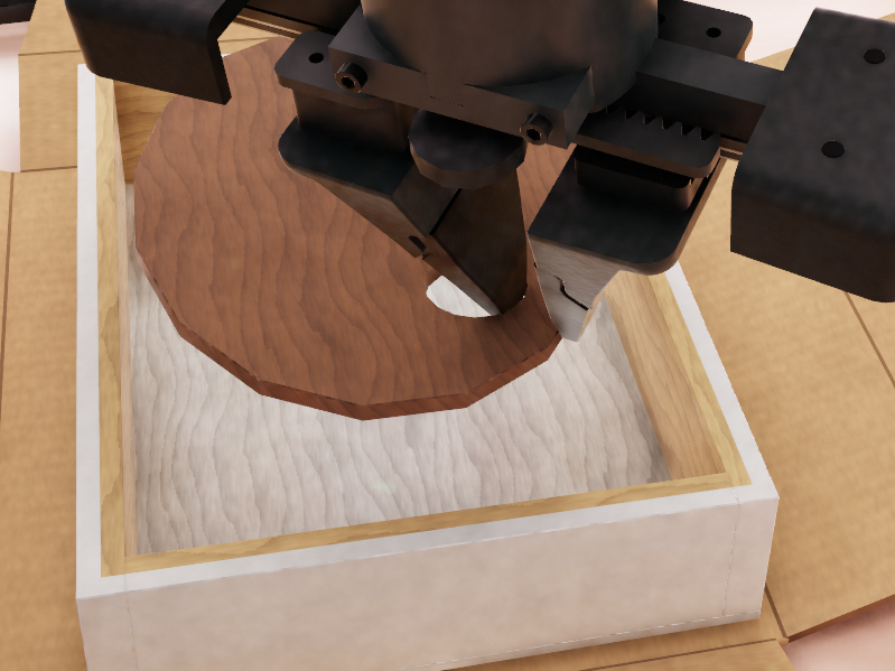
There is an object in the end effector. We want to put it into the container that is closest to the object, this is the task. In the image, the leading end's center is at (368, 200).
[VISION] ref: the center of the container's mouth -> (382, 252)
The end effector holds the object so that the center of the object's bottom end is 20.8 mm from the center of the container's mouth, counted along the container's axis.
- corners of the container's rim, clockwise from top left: (111, 78), (556, 46), (727, 472), (123, 557)
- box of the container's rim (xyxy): [111, 46, 727, 557]
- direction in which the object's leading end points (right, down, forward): [-0.08, 0.83, 0.55]
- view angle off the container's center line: 51 degrees
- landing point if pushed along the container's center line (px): (369, 264)

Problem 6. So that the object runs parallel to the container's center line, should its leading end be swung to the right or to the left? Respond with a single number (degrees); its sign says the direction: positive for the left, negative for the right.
0

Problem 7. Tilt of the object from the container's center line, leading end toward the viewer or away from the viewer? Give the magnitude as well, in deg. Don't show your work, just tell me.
1 degree toward

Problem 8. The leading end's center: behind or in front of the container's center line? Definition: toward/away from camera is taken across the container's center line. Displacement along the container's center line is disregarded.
in front

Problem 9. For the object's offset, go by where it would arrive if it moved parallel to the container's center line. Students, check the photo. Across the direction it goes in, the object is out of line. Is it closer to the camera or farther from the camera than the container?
Closer
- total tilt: 1 degree
